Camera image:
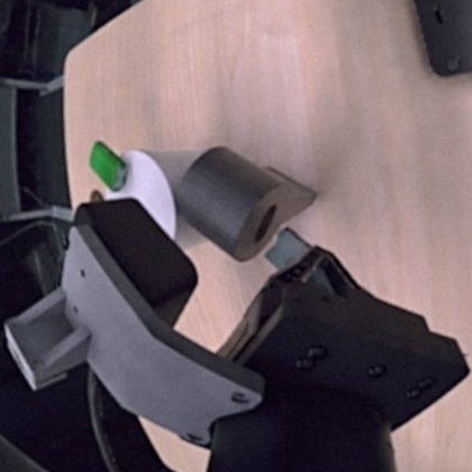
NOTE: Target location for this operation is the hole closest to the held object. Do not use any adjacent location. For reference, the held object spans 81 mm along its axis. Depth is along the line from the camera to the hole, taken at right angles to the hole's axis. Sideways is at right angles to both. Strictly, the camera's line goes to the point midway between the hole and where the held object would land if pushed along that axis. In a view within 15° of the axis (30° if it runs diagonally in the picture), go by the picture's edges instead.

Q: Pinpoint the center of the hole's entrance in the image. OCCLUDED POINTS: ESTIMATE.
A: (265, 224)
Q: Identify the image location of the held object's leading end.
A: (276, 241)
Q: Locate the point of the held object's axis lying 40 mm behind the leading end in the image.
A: (327, 286)
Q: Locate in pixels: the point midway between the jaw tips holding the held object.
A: (308, 269)
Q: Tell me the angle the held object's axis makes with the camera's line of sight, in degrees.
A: 73°
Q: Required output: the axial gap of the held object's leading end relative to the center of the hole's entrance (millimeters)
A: 9.7 mm
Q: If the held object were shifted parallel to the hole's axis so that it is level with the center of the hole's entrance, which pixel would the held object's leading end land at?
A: (263, 233)
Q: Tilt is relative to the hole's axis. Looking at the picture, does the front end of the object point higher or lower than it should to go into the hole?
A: higher
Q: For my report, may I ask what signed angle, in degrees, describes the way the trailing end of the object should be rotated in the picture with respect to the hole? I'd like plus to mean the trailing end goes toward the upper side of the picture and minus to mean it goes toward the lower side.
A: +9°
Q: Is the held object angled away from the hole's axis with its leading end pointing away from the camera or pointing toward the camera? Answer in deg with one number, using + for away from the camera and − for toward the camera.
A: 1
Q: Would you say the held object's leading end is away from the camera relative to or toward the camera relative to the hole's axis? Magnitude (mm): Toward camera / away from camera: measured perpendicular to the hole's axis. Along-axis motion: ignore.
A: away, 6.2 mm
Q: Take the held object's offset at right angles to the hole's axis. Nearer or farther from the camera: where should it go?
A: nearer
